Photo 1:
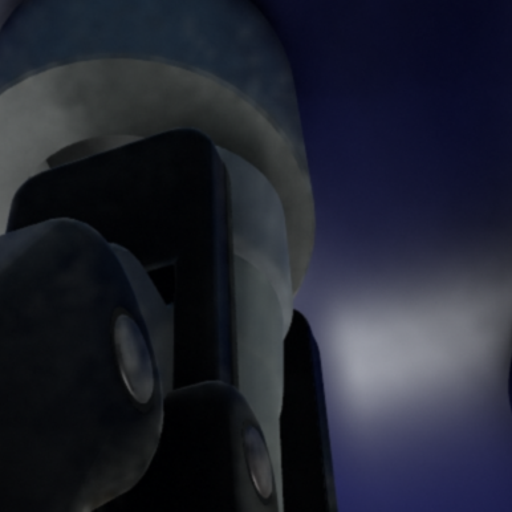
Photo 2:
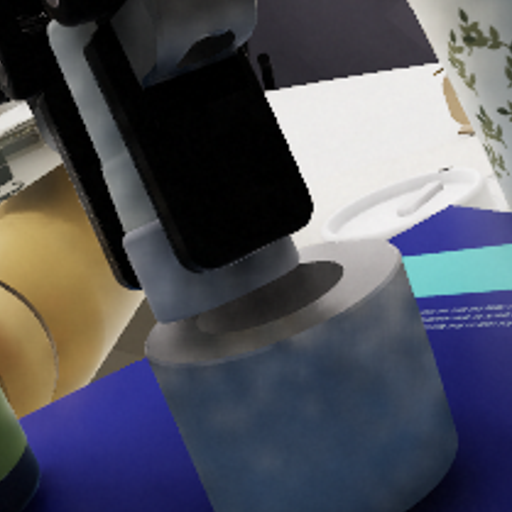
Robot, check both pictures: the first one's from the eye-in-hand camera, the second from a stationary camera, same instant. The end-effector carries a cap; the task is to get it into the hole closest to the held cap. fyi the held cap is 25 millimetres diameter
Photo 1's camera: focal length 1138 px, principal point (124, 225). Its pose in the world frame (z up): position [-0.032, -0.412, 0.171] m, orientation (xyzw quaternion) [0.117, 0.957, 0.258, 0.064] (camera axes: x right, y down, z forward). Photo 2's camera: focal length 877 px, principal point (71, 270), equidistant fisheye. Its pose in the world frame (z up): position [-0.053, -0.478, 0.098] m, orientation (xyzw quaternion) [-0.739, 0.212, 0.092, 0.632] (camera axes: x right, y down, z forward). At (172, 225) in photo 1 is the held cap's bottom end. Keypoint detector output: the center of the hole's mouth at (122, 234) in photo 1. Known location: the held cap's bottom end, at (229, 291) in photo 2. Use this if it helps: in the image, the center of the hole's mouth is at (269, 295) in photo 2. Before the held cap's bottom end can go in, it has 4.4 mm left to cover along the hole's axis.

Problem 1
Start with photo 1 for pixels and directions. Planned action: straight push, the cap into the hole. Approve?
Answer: Not yet. Swing the cap's tail end 10° closer to the camera, pivoting on its leading end. Move the cap 5.7 mm left and 4.3 mm farther from the camera. Then push it straight in.
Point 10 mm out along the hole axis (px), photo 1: (116, 280)
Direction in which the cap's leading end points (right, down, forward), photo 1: [0.04, -0.65, 0.76]
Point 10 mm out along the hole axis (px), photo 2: (247, 240)
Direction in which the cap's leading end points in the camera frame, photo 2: [0.41, 0.91, 0.01]
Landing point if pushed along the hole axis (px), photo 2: (239, 315)
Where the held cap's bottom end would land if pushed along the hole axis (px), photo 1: (173, 206)
